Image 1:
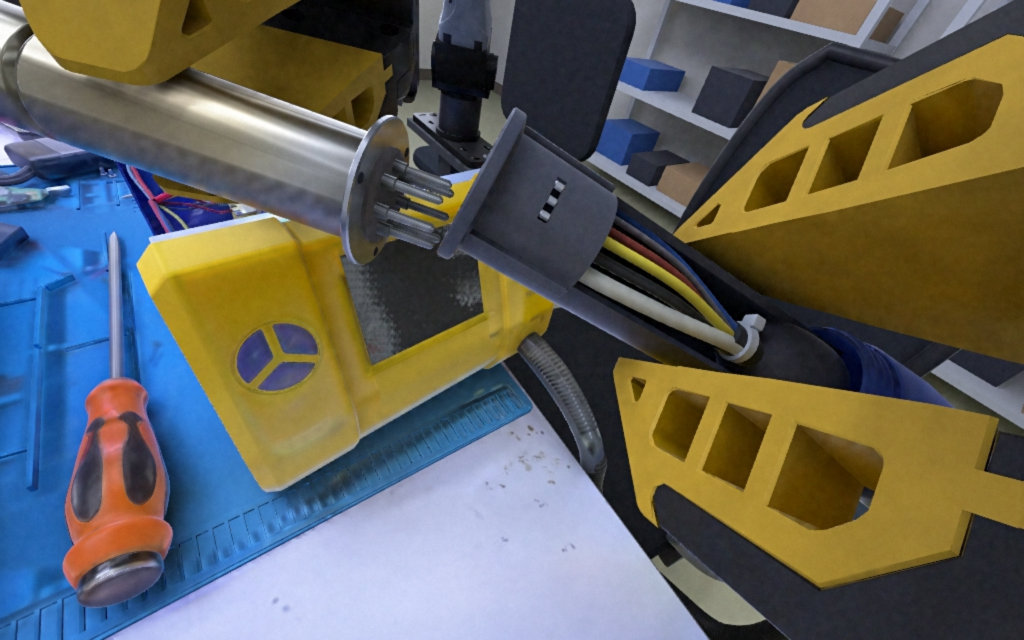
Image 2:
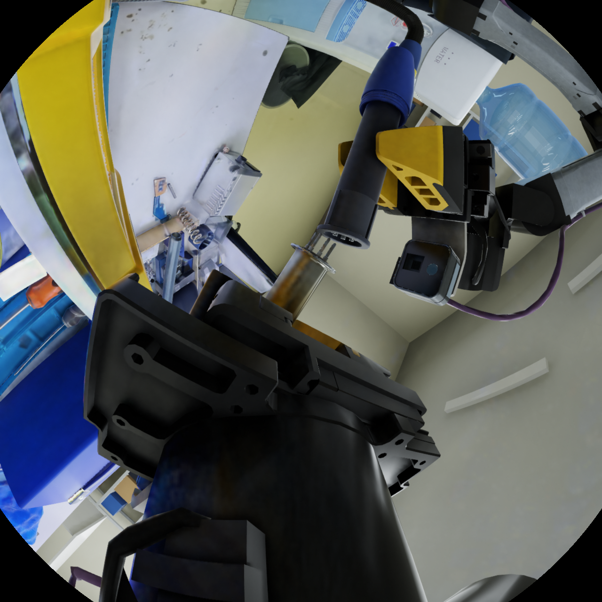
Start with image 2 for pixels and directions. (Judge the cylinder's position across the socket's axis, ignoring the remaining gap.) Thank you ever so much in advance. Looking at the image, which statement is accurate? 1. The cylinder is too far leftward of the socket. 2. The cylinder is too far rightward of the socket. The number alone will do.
1
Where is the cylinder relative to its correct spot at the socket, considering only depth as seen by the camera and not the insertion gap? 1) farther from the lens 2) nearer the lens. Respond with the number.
1
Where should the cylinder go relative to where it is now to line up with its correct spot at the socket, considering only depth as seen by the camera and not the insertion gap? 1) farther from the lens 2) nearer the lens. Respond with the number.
2
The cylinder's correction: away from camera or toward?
Toward the camera.
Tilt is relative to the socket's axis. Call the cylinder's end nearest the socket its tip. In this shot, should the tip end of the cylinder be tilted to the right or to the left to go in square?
It should be tilted to the left.
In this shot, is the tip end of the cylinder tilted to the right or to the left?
It's tilted to the right.
